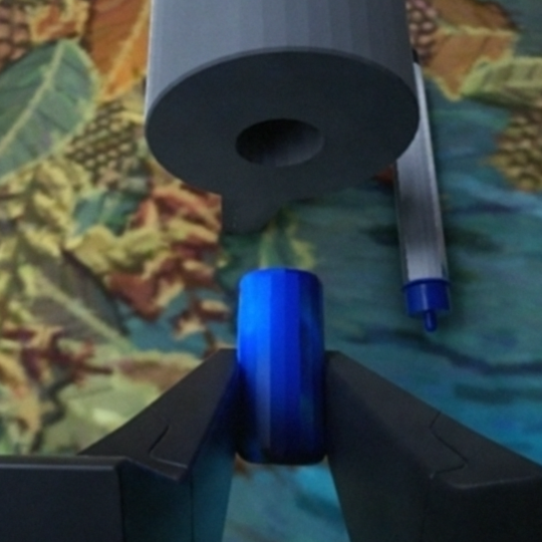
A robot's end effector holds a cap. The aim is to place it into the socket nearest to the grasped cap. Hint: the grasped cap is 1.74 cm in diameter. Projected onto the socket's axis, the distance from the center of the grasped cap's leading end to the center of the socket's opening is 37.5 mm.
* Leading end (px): (280, 281)
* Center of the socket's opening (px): (278, 144)
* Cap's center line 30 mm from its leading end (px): (281, 429)
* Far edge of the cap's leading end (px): (281, 293)
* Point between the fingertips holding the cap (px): (271, 372)
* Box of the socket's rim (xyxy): [234, 118, 323, 166]
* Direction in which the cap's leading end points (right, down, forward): [0.03, -0.94, 0.33]
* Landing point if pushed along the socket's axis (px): (276, 127)
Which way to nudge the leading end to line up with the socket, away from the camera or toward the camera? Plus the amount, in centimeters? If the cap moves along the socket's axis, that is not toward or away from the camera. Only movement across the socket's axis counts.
Away, 0.76 cm
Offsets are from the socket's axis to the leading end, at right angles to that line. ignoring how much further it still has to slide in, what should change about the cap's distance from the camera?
make it farther
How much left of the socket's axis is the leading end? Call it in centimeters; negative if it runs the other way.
0.04
